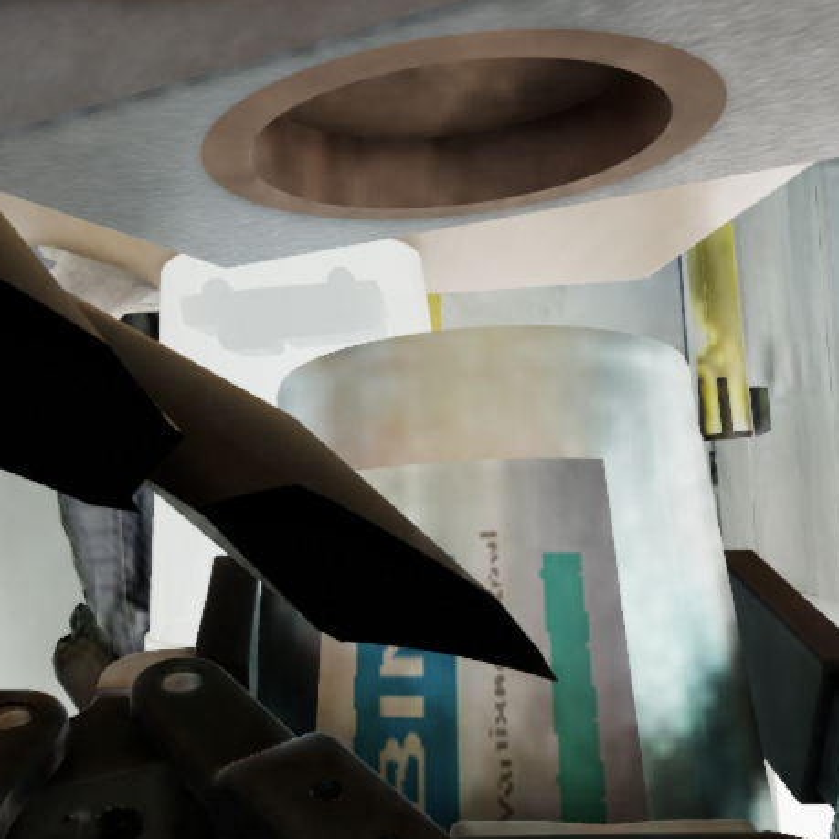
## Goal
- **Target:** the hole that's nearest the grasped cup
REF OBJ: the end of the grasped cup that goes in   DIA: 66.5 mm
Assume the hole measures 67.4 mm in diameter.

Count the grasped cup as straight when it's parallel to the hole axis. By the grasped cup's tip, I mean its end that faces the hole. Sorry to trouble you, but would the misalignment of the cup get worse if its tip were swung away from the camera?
Yes

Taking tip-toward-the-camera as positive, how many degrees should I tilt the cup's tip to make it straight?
9 degrees

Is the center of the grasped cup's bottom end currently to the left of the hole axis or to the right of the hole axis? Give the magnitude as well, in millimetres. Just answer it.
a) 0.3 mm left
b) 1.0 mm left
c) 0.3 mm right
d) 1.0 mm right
d

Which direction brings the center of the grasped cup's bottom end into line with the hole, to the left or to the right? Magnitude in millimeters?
left, 1.0 mm
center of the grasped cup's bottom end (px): (477, 386)
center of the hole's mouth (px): (454, 148)
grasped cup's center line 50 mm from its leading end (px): (492, 703)
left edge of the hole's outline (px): (254, 172)
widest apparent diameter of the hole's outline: 426 px
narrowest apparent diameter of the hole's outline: 143 px
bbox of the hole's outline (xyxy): [249, 57, 671, 208]
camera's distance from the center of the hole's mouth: 17.0 cm
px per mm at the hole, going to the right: 6.2
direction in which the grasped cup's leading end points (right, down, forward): [-0.02, -0.98, 0.18]
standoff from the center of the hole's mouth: 39.5 mm
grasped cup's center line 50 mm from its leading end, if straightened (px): (498, 696)
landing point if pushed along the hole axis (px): (460, 146)
